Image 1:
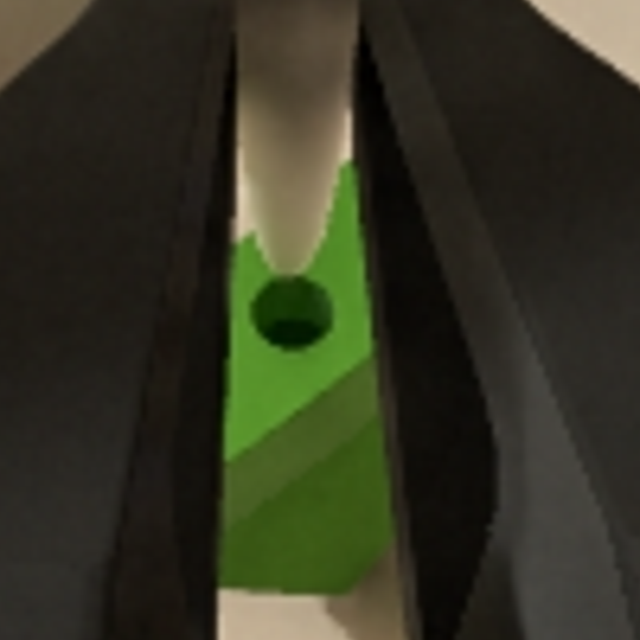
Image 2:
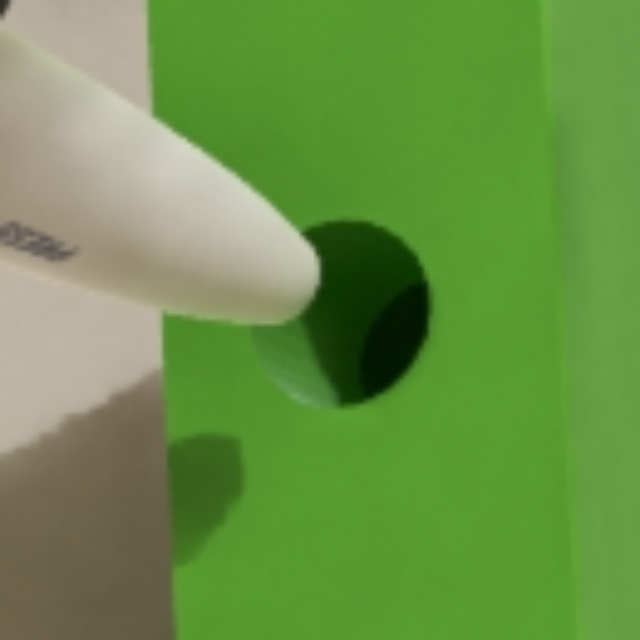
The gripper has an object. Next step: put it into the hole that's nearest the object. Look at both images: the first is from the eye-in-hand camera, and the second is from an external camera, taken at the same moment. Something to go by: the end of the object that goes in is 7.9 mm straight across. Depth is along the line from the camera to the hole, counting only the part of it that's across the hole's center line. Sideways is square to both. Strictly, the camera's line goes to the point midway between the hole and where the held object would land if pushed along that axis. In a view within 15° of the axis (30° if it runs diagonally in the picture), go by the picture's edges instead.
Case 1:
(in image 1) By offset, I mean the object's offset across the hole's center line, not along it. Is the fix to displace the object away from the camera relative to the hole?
No
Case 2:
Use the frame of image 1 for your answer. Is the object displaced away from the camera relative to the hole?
Yes
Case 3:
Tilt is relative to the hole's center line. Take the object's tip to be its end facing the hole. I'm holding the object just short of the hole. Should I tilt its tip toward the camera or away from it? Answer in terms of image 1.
Toward the camera.
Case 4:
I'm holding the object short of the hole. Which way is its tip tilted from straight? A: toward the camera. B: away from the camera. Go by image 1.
B
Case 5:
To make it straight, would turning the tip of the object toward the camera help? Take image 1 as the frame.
Yes
